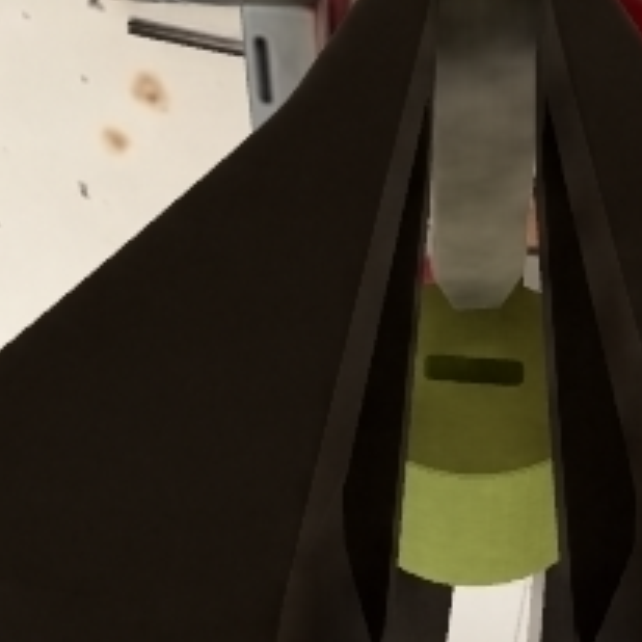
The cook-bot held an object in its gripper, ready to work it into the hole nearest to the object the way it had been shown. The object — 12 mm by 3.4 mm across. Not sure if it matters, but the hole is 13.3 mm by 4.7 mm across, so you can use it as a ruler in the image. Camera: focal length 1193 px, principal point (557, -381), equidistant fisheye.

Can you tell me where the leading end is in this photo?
(477, 300)
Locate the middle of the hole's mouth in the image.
(473, 370)
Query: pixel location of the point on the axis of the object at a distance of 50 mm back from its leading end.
(484, 107)
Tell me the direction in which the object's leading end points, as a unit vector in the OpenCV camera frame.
[-0.07, 0.84, 0.54]
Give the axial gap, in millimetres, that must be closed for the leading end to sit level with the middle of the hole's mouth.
4 mm
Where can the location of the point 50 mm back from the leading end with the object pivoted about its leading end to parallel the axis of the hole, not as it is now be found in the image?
(484, 6)
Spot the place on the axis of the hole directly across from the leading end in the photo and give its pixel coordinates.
(474, 351)
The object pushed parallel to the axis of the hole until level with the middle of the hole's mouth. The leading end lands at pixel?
(476, 319)
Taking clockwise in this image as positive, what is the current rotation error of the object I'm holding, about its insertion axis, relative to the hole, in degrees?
-11°
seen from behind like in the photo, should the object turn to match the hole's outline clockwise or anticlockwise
clockwise
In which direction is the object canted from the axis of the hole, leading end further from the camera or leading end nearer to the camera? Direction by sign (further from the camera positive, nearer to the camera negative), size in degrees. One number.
18
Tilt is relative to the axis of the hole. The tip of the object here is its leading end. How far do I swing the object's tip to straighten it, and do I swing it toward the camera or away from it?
18°, toward the camera
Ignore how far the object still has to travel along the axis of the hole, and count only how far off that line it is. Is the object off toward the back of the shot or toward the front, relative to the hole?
Toward the back
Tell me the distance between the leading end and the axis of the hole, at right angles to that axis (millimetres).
10 mm
